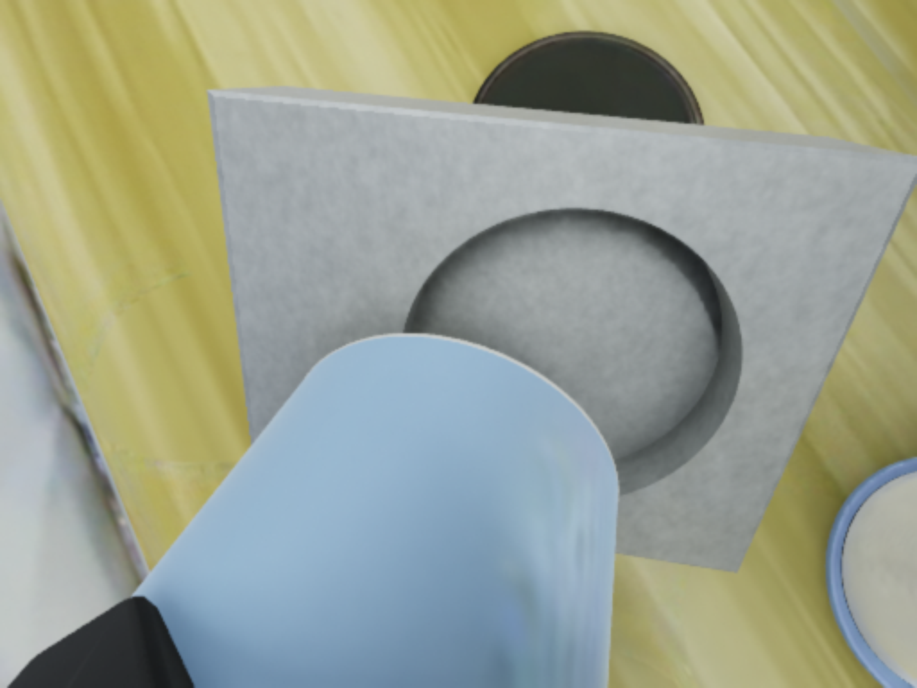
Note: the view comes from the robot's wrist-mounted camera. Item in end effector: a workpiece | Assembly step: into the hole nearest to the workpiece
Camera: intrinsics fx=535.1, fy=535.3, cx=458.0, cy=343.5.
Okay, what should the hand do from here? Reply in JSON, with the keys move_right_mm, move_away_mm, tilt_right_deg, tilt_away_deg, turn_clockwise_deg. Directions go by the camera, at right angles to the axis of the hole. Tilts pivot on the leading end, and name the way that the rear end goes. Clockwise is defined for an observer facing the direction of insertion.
{"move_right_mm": 26.1, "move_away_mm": -20.7, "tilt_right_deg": 8, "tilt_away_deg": -9, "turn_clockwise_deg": 0}
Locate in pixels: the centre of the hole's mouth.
[563, 375]
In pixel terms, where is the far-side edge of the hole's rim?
[544, 501]
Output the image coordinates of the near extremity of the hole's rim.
[588, 208]
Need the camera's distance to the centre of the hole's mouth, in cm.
13.5 cm
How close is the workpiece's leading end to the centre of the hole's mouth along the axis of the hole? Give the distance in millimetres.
15.2 mm
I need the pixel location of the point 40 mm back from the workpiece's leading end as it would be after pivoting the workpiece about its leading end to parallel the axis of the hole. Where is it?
[412, 615]
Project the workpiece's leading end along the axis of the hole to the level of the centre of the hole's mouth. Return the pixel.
[455, 432]
